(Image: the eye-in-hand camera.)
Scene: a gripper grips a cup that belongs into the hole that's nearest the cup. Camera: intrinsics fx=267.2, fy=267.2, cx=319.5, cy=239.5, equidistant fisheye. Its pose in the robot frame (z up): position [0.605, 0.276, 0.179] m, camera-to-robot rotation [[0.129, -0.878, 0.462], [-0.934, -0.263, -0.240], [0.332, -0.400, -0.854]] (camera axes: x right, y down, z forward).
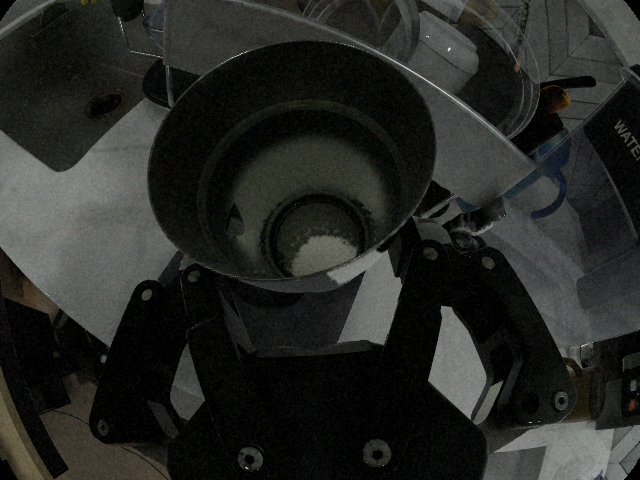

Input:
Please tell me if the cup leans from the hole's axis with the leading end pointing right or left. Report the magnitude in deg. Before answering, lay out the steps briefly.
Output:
Leading end at [317, 241]
50 mm back along its center line: [305, 205]
If it were straight, that would be at [358, 191]
The difference has a component of 49.4 px left
At about 2.46 px/mm, that's 49.4 / 2.46 = 20.1 mm
Its top leans asin(20.1 / 50) = 24° that way, so its leading end points right
So: Right, 24°

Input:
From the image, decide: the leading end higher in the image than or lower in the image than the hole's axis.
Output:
Higher

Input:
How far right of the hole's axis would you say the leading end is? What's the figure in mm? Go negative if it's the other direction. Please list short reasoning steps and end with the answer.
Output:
Leading end at [317, 241], hole at [270, 255]
Gap along the axis ≈ 11.8 mm
Pushed straight in, it lands at [310, 249]
Its miss has a component of 40.6 px right
Scale that way ≈ 1.71 px/mm
Offset = 40.6 / 1.71 = 23.7 mm
So: 23.7

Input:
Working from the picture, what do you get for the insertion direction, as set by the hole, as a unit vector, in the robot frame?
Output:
[0.00, 0.00, -1.00]

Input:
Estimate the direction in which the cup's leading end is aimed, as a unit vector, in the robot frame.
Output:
[0.21, -0.38, -0.90]

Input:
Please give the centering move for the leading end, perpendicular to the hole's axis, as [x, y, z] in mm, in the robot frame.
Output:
[-10.5, 22.6, 0.0]

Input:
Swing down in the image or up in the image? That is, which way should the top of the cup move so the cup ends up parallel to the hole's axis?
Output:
Up

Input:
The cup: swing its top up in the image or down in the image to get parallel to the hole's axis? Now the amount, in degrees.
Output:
Up, 9°

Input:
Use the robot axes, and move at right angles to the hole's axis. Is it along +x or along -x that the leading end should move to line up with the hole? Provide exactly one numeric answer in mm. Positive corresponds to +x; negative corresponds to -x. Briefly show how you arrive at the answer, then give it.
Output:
Move right ≈ -23.8 mm, along [0.14, -0.99, 0.00]
Move down in the image ≈ 7.3 mm, along [-0.99, -0.14, 0.00]
x: -23.8 × 0.14 + 7.3 × -0.99 = -10.6 mm
So: -10.6

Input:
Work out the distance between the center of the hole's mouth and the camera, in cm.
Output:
15.0 cm

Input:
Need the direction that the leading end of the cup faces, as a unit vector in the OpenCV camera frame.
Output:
[0.08, 0.27, 0.96]

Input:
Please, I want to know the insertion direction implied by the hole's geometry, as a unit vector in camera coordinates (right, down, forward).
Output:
[-0.33, 0.40, 0.85]

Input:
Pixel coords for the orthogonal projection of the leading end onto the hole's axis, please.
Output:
[274, 247]
